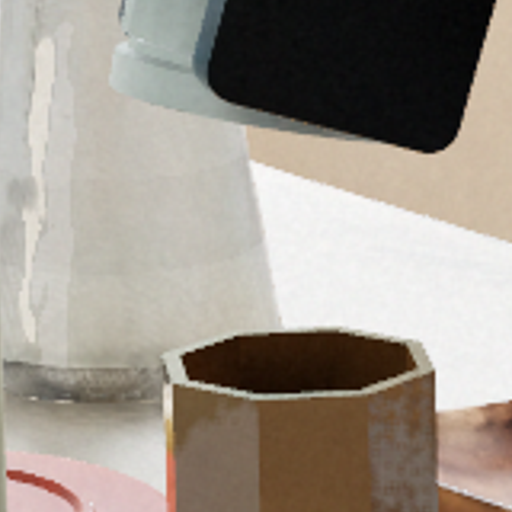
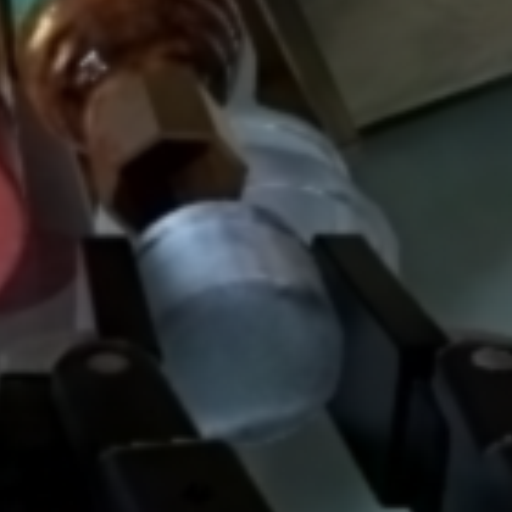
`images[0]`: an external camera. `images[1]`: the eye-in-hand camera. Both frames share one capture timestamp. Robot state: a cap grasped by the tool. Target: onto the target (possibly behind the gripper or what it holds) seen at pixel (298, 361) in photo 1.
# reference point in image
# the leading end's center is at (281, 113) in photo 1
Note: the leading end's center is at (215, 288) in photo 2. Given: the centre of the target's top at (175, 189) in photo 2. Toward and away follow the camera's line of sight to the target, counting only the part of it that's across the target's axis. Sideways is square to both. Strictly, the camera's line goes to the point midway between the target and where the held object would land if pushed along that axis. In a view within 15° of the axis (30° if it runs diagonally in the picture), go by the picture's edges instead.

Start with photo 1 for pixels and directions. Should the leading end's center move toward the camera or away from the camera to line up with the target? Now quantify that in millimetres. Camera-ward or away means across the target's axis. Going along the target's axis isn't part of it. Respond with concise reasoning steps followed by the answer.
Photo 1: leading end at (281, 113), target at (298, 361)
Photo 2: leading end at (215, 288), target at (175, 189)
Let g be the gap along the axis, d the offset away from photo 1's camera, and s the offset to the right in photo 1
s ≈ -1.0 mm
In photo 1 it looks 21.0 mm out along the axis: 0.96 g + 0.27 d = 21.0
In photo 2 it looks 1.0 mm across the axis (right is positive): -0.86 d + 0.52 s = 1.0
Solving: g = 22.4 mm, d = -1.8 mm
Answer: 1.8 mm away
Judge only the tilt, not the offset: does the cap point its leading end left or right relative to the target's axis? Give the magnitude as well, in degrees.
10° left
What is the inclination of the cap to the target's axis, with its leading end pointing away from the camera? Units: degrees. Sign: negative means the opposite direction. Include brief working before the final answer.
If it were straight, the cap would be seen about 77° from end-on
It's seen about 84° from end-on
Its back end leans 84 - 77 = 7° away from the camera, so its leading end points toward the camera
Answer: -7
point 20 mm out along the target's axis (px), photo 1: (293, 134)
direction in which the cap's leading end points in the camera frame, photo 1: [-0.16, 0.98, 0.15]
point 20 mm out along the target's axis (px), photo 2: (202, 272)
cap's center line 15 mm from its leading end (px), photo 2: (234, 346)
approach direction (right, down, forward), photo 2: [-0.07, -0.60, 0.79]
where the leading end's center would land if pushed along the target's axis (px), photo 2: (183, 195)
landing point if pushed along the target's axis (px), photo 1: (287, 367)
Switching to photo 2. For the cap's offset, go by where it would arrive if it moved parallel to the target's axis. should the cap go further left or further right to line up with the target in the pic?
further left
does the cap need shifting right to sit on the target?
no
